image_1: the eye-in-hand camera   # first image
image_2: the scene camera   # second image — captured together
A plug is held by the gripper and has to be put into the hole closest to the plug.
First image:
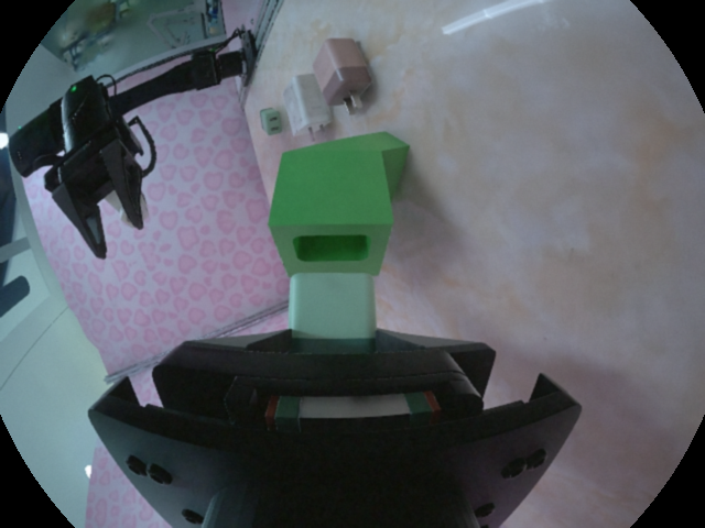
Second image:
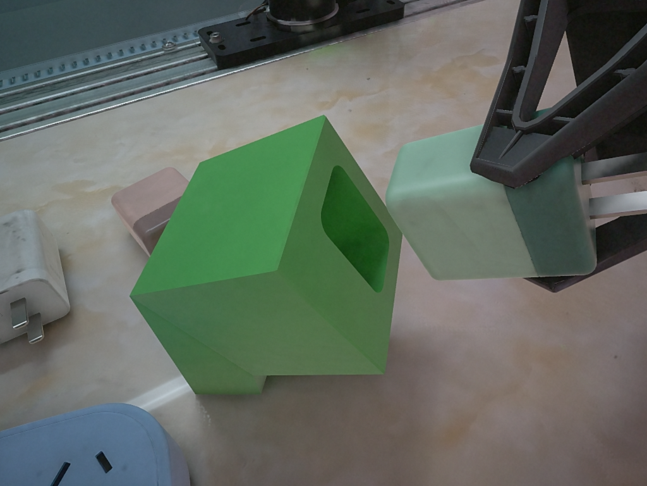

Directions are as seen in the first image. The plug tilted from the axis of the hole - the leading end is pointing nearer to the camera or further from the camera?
Nearer
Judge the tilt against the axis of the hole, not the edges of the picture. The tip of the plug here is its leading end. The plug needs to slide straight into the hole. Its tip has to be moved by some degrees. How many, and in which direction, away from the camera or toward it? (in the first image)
6 degrees, away from the camera.
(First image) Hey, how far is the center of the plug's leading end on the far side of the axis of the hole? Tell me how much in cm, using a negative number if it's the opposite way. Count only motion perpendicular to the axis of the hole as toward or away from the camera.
-0.16
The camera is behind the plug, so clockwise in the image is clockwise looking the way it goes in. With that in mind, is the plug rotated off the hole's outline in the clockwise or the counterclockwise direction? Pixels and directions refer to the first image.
It's rotated off in the clockwise direction.
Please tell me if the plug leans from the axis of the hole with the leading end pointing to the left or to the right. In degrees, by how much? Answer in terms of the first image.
1° right
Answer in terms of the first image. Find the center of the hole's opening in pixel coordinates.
(332, 249)
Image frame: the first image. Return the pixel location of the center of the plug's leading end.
(332, 280)
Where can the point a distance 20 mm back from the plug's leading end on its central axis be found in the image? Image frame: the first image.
(332, 318)
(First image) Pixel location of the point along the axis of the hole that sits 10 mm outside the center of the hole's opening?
(332, 264)
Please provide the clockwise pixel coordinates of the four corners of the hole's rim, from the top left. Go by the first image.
(290, 236), (372, 234), (367, 260), (298, 261)
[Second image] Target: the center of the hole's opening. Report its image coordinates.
(359, 231)
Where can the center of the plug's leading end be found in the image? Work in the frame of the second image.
(416, 215)
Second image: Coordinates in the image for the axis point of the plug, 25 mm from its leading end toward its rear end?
(499, 204)
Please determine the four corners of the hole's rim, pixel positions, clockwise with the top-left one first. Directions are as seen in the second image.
(335, 157), (390, 236), (381, 299), (317, 224)
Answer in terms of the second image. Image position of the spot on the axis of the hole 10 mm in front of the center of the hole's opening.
(386, 225)
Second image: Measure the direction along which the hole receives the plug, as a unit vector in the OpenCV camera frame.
[-0.83, 0.17, 0.53]
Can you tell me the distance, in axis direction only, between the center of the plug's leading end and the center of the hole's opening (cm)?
1.99
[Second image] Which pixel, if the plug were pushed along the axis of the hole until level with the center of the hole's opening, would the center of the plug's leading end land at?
(360, 227)
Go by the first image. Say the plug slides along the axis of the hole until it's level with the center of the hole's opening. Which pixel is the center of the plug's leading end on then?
(332, 247)
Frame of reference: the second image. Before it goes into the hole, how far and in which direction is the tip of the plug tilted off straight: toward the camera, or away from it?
5° away from the camera
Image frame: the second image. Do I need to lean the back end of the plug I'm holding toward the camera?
No.
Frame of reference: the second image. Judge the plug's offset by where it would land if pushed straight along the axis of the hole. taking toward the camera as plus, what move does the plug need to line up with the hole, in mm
+1.2 mm
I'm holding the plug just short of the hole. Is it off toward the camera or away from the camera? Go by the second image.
It's off away from the camera.
